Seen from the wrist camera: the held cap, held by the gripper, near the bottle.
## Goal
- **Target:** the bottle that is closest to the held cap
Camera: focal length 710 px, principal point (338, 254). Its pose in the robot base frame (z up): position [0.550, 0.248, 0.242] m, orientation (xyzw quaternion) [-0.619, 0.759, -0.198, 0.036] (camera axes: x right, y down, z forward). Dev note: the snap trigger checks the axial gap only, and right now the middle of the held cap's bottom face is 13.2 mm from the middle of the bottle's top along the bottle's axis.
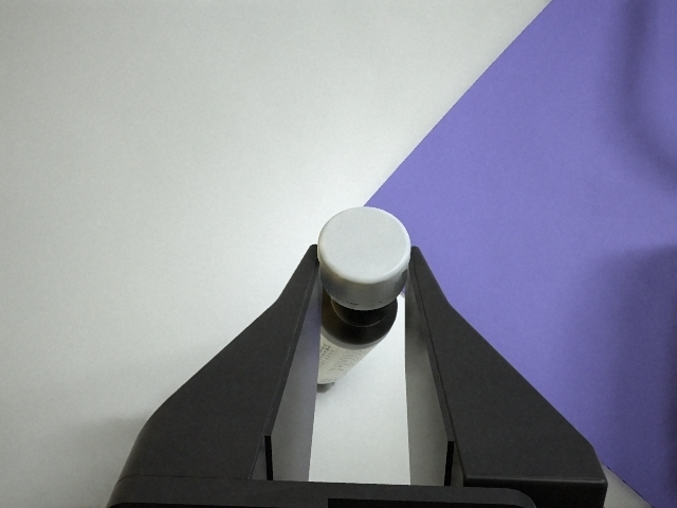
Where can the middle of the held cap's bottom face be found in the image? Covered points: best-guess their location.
(363, 272)

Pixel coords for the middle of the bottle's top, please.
(364, 292)

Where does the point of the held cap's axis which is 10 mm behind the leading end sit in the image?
(363, 250)

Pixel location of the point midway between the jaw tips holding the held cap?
(368, 267)

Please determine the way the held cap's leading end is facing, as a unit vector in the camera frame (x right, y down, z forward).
[0.02, 0.54, 0.84]

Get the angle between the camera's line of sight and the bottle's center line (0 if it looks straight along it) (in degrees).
22

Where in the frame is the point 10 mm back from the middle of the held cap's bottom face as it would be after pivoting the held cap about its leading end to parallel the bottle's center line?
(373, 258)

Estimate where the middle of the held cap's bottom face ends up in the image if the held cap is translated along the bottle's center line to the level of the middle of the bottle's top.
(352, 289)

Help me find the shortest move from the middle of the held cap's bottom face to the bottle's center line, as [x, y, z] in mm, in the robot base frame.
[-1.5, -3.0, 0.0]

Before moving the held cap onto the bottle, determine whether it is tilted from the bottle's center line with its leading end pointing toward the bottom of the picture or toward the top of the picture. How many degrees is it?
12 deg down

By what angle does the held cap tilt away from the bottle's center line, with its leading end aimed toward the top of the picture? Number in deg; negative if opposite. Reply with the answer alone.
-12

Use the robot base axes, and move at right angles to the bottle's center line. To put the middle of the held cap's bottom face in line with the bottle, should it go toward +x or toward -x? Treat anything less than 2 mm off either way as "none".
none

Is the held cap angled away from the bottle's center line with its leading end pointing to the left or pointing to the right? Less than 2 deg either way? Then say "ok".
right

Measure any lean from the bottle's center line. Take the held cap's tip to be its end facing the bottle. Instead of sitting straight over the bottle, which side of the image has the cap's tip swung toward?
Right

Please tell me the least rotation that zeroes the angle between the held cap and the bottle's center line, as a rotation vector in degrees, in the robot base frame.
[9, -15, 0]

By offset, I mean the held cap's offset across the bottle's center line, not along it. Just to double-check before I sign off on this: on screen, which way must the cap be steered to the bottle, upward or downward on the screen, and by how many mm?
Downward, 0.8 mm

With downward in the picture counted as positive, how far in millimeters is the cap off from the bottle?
-0.8 mm
